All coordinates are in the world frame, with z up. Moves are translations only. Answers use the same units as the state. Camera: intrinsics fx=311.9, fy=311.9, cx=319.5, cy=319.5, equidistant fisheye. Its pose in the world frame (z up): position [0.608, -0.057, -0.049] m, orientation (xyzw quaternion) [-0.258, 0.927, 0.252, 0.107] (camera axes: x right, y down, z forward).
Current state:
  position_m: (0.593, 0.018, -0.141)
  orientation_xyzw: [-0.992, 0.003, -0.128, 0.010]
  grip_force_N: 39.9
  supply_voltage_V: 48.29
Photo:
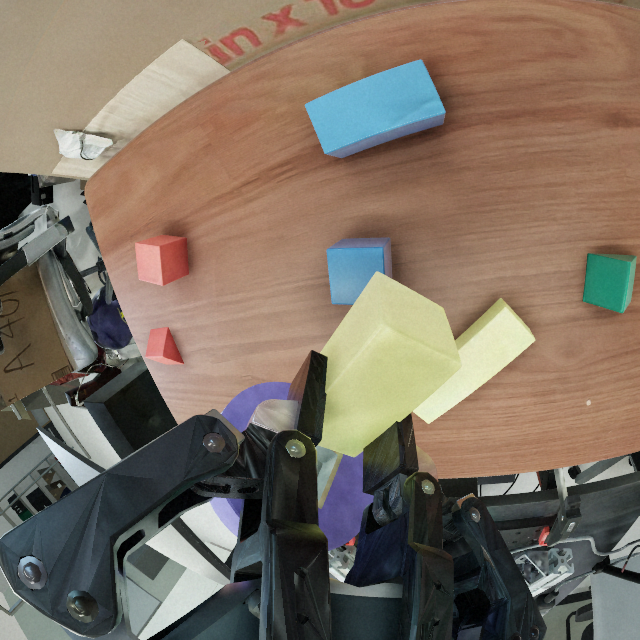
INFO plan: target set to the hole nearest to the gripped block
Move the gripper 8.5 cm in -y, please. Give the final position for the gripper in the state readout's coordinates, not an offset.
(0.593, -0.067, -0.141)
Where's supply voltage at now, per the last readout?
48.29 V
